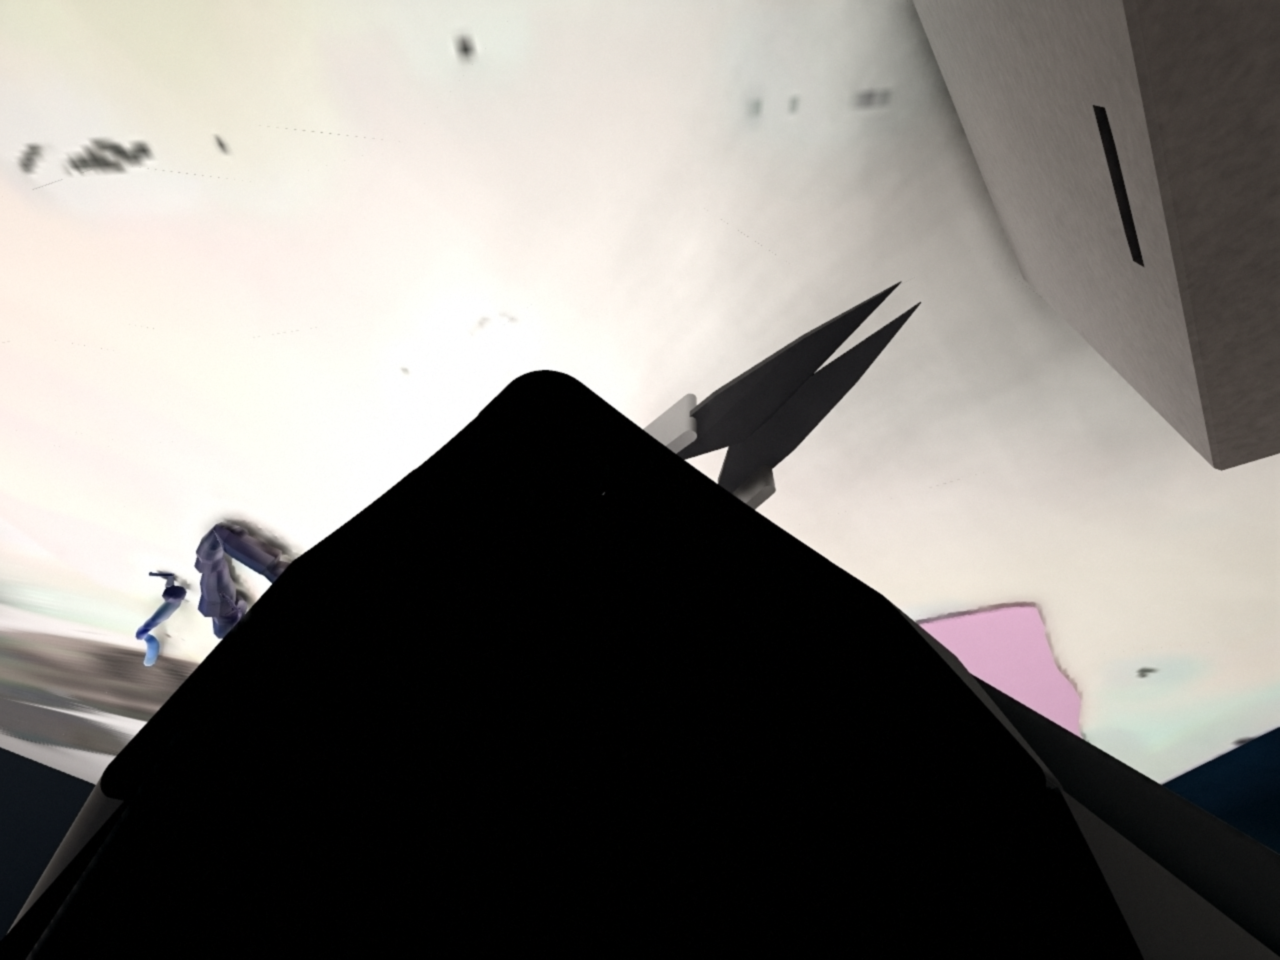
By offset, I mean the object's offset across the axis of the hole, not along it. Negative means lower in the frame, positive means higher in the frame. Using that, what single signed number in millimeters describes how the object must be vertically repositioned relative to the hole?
-2.3 mm
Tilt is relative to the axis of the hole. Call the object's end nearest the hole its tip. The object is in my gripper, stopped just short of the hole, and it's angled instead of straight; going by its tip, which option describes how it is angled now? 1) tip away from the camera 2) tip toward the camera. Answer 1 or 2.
2
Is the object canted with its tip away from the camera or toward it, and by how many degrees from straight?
Tip toward the camera, 2°
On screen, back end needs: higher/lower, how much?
Higher, 10°
